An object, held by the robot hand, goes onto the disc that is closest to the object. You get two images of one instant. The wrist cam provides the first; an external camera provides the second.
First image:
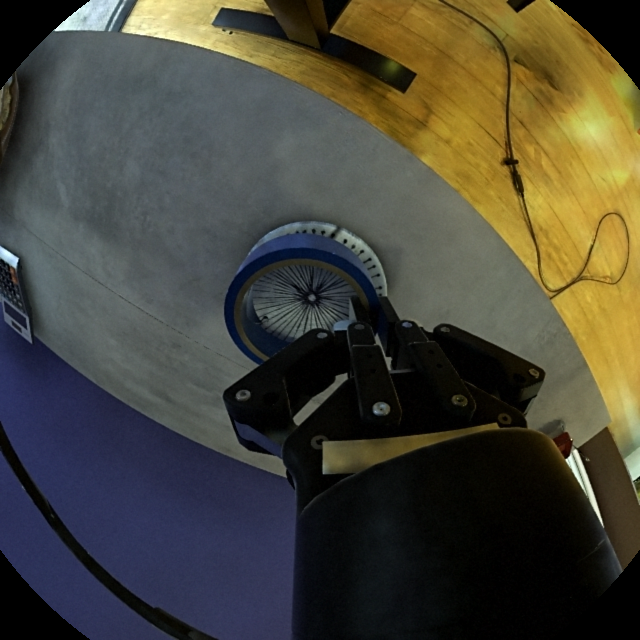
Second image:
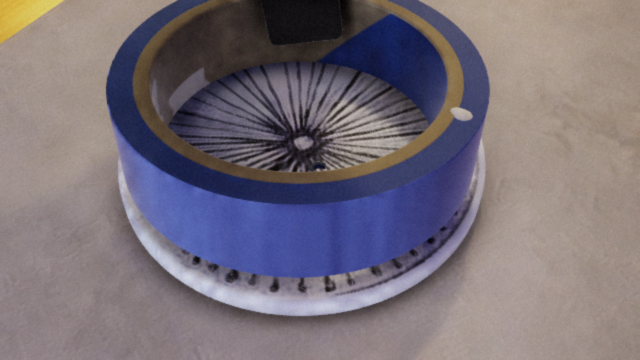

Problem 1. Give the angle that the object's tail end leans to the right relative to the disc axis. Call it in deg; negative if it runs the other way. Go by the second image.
1
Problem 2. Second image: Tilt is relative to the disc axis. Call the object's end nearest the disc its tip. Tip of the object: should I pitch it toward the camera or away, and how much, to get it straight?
Away, 6°
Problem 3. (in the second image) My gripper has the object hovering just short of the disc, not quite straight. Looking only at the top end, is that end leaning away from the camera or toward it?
Away from the camera.
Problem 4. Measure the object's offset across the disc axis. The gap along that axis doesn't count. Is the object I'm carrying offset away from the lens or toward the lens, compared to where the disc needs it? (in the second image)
It's offset toward the lens.
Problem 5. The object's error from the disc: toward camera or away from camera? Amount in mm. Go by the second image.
Toward camera, 5 mm.
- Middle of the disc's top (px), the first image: (311, 297)
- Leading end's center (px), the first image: (303, 301)
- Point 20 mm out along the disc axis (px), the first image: (307, 313)
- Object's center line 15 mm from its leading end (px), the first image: (302, 314)
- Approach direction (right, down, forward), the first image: [0.09, -0.58, 0.81]
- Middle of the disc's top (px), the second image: (302, 144)
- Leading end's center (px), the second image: (299, 140)
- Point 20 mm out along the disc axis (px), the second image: (301, 93)
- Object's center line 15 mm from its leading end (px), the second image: (299, 97)
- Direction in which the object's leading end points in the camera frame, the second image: [-0.01, 0.71, 0.70]
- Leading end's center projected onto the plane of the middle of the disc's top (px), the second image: (299, 156)
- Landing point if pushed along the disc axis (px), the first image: (304, 296)
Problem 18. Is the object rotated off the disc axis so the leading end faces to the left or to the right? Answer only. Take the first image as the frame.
Left
